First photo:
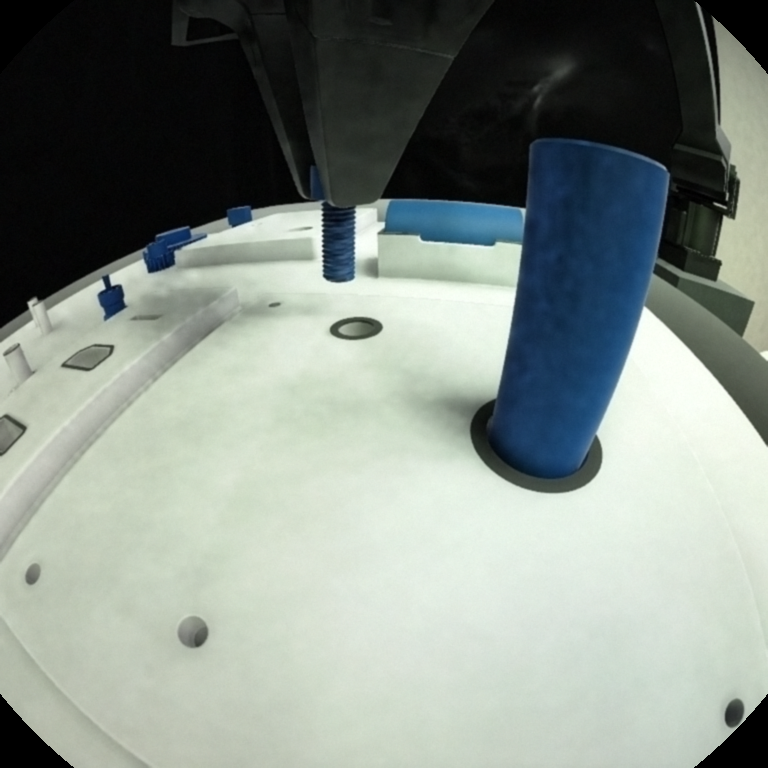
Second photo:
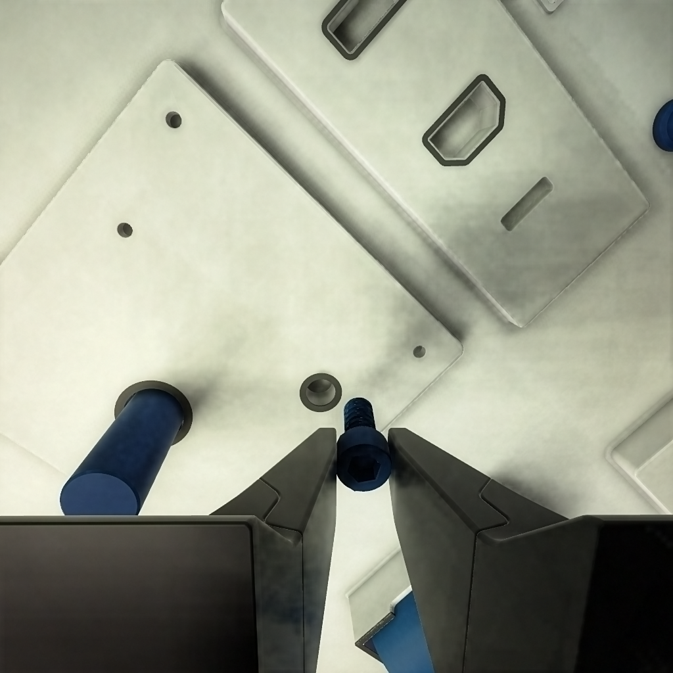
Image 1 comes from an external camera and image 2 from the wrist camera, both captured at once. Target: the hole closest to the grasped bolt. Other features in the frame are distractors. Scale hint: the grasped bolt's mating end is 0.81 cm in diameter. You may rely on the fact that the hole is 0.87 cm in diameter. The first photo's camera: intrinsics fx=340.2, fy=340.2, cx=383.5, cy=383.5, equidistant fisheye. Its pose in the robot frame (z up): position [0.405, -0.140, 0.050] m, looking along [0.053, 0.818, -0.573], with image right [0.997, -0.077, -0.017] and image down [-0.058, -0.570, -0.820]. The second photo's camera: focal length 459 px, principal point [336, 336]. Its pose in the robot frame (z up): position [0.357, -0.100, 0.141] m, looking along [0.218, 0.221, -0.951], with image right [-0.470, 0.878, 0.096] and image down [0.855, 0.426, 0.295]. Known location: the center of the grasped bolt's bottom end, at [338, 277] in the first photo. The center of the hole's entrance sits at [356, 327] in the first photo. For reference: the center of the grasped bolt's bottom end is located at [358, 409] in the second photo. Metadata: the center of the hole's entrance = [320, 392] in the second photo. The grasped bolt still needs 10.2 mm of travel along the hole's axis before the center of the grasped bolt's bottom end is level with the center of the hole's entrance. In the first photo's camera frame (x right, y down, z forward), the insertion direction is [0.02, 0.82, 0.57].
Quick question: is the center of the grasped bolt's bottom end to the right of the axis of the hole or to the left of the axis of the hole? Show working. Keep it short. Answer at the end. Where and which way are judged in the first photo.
Leading end at [338, 277], hole at [356, 327]
Gap along the axis ≈ 10.2 mm
Pushed straight in, it lands at [341, 313]
Its miss has a component of 13.6 px left
Scale that way ≈ 3.97 px/mm
Offset = 13.6 / 3.97 = 3.4 mm
So: left
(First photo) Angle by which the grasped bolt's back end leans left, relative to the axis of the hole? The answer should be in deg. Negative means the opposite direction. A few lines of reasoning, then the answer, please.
Leading end at [338, 277]
10 mm back along its center line: [338, 239]
If it were straight, that would be at [336, 238]
The difference has a component of 2.4 px right
At about 4.16 px/mm, that's 2.4 / 4.16 = 0.6 mm
Its back end leans asin(0.6 / 10) = 3° that way, so its leading end points left
So: -3
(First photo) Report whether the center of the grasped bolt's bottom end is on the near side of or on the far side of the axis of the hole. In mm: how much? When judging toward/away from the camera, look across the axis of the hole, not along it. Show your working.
The first photo: leading end at [338, 277], hole at [356, 327]
The second photo: leading end at [358, 409], hole at [320, 392]
Let g be the gap along the axis, d the offset away from the first photo's camera, and s the offset to the right in the first photo
s ≈ -3.4 mm
In the first photo it looks 13.1 mm out along the axis: 0.9 g + 0.43 d + 0.01 s = 13.1
In the second photo it looks 9.6 mm across the axis (right is positive): 0.84 d - 0.55 s = 9.6
Solving: g = 10.2 mm, d = 9.2 mm
So: far side, 9.2 mm
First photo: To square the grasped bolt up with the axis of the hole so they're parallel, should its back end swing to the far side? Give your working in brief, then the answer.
If it were straight, the grasped bolt would be seen about 73° from end-on
It's seen about 69° from end-on
Its back end leans 73 - 69 = 4° to the near side, so its leading end points to the far side
So: yes
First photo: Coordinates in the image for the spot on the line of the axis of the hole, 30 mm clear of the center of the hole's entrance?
[349, 200]
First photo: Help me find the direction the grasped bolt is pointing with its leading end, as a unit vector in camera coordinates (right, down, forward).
[-0.05, 0.78, 0.63]
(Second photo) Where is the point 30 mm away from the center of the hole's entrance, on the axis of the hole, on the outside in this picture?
[328, 444]
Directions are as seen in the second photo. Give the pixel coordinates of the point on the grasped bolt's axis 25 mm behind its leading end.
[363, 460]
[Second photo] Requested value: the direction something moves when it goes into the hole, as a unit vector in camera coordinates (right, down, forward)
[-0.10, -0.30, 0.95]
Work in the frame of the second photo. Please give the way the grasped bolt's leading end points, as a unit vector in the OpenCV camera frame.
[0.00, -0.31, 0.95]
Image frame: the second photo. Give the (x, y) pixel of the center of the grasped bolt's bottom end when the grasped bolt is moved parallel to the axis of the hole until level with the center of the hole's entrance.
[353, 394]
